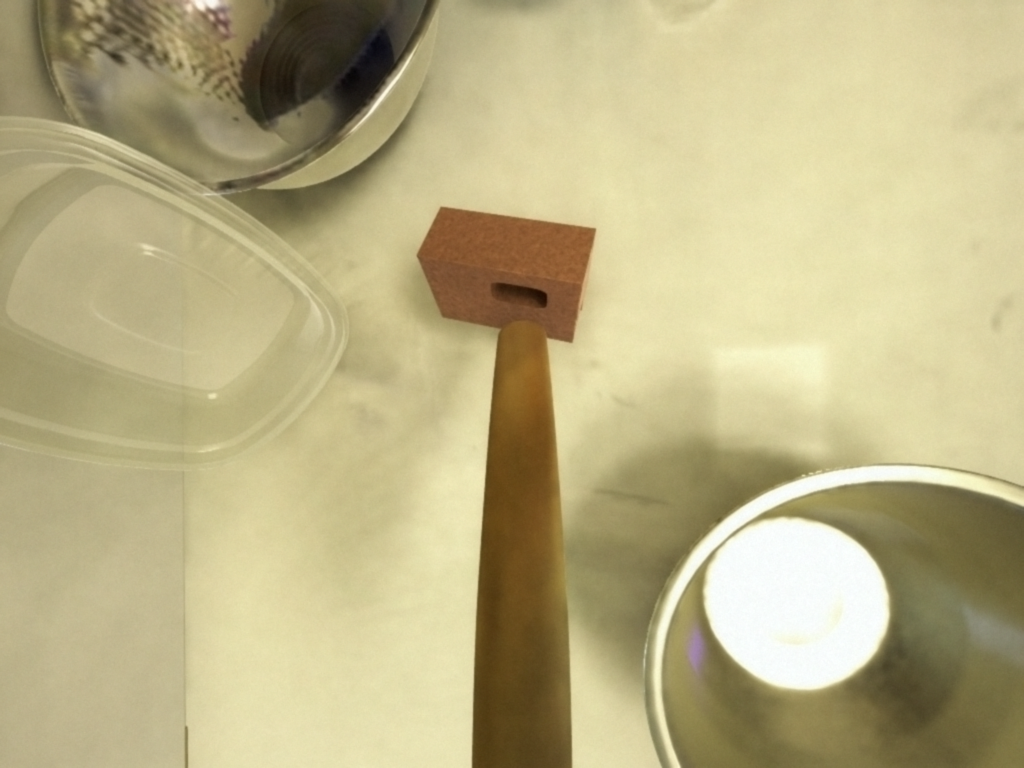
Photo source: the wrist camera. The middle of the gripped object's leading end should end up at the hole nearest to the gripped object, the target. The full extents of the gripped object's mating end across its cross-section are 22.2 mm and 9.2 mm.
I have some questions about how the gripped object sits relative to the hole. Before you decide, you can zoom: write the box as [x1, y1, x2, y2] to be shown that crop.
[360, 280, 650, 570]
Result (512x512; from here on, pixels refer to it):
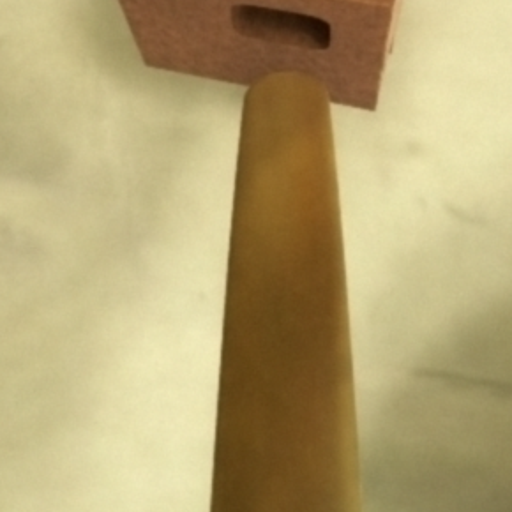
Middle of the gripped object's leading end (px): (286, 84)
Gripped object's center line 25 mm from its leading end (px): (286, 163)
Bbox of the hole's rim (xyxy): [230, 4, 330, 49]
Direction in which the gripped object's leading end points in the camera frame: [0.02, -0.81, 0.59]
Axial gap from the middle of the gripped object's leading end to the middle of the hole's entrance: 15.9 mm
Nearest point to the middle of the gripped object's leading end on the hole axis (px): (263, 77)
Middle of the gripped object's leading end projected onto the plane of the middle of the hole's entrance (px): (302, 34)
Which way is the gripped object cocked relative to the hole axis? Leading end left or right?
Left
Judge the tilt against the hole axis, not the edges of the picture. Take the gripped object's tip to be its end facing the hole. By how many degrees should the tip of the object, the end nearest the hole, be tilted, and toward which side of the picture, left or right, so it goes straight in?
12° to the right
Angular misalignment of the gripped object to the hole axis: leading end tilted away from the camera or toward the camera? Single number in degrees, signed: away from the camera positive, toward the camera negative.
15
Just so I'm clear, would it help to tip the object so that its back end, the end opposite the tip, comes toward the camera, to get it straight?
No
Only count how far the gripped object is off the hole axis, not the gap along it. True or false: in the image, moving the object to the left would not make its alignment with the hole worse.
True
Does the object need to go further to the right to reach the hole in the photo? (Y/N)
N
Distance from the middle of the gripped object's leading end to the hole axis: 6.1 mm
